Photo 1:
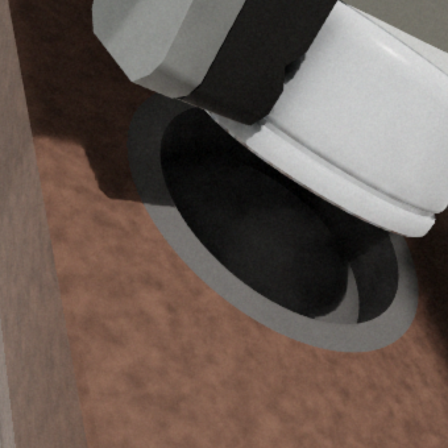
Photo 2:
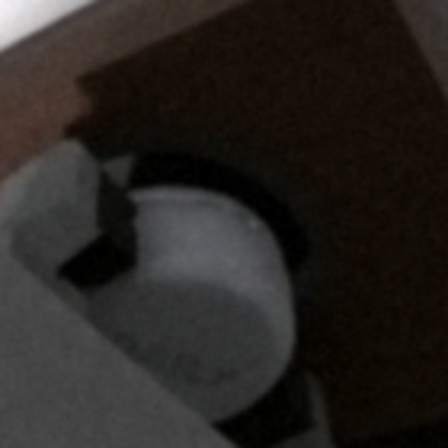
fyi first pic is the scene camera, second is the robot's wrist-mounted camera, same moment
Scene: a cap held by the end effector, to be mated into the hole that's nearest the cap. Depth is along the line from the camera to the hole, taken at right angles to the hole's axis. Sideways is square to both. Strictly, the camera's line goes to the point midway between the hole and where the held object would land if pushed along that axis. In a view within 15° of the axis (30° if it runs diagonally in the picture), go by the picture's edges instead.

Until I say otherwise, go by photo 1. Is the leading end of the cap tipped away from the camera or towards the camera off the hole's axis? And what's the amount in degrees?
Towards, 16 deg

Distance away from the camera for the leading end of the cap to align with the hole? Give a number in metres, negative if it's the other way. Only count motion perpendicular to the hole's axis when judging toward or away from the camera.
+0.001

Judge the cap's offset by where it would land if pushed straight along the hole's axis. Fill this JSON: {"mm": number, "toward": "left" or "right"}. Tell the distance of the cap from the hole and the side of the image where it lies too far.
{"mm": 2, "toward": "left"}

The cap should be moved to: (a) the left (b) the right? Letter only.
b

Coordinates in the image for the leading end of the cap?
[314, 160]

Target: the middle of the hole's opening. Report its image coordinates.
[293, 206]

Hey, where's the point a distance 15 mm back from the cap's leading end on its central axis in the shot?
[370, 68]

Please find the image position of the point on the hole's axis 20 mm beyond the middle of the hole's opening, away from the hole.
[370, 112]

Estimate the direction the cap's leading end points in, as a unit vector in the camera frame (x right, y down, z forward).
[-0.52, 0.77, 0.38]

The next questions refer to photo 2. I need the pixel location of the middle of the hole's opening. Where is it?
[181, 254]

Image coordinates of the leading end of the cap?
[165, 280]

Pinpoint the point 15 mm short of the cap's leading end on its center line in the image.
[172, 341]

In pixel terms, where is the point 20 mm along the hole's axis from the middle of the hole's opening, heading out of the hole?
[154, 334]

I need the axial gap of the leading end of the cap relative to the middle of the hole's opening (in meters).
0.009 m

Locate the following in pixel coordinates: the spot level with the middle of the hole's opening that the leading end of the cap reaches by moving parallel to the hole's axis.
[177, 245]

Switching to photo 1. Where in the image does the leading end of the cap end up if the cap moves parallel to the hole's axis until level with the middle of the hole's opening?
[281, 201]
